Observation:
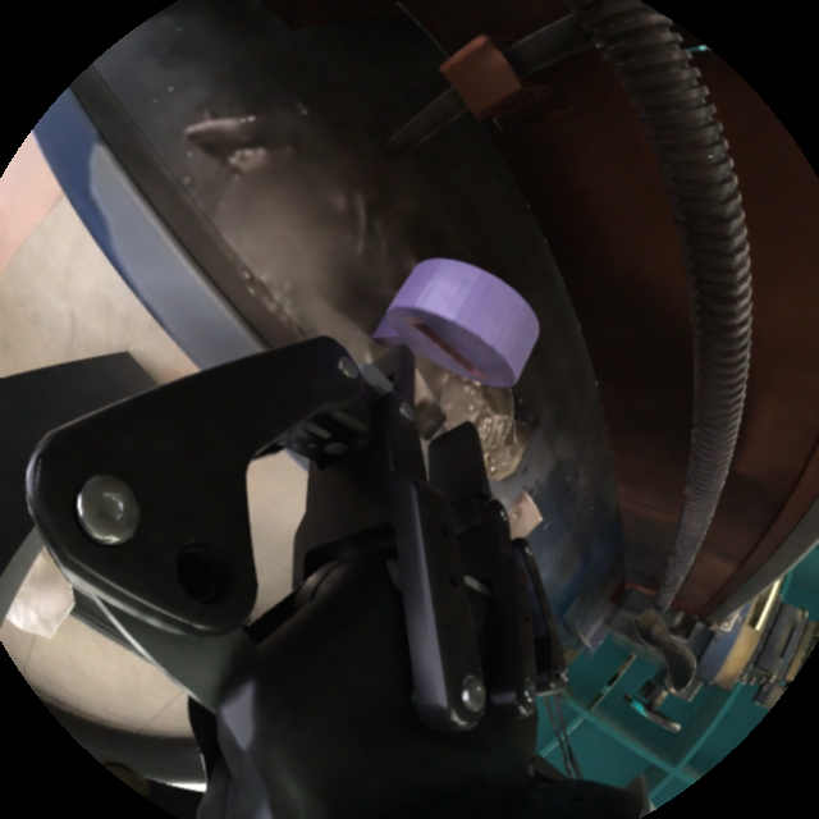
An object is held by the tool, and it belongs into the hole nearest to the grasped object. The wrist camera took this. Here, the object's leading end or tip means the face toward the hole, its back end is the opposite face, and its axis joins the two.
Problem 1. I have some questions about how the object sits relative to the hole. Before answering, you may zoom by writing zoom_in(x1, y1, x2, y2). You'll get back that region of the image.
zoom_in(400, 270, 570, 440)
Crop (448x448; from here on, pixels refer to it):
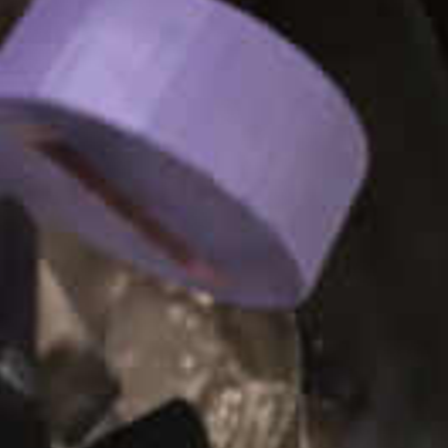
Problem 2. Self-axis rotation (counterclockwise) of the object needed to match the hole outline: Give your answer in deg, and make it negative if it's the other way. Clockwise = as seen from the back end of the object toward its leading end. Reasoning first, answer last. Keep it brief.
Across its leading end, its midline runs from (49,305) to (91,330)
Matched to the hole, that would run from (54,311) to (86,323)
So it's rolled about 21° clockwise
Answer: 21
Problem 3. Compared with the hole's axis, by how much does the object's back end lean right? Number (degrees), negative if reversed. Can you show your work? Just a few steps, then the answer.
Leading end at (70,317)
10 mm back along its center line: (26,368)
If it were straight, that would be at (37,376)
The difference has a component of 13.3 px left
At about 6.9 px/mm, that's 13.3 / 6.9 = 1.9 mm
Its back end leans asin(1.9 / 10) = 11° that way, so its leading end points right
Answer: -11
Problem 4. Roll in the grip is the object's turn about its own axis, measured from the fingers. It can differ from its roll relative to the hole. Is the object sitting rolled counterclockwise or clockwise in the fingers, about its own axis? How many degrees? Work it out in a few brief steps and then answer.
Across its leading end, its midline runs from (49,305) to (91,330)
Square in the fingers, that would run from (55,312) to (85,322)
So it's rolled about 24° clockwise
Answer: clockwise, 24°
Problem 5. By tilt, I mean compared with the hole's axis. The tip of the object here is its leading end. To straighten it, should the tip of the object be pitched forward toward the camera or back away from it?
The tip should be pitched forward toward the camera.
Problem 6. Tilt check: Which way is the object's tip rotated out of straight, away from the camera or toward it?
The tip is rotated 4° away from the camera.
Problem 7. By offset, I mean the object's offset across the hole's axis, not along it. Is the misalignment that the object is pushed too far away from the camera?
No
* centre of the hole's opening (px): (129,211)
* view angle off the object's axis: 77°
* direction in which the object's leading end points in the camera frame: [0.64, -0.75, 0.14]
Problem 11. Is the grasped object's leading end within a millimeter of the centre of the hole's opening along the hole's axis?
no
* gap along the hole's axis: 21.3 mm
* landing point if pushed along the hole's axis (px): (137,197)
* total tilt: 12°
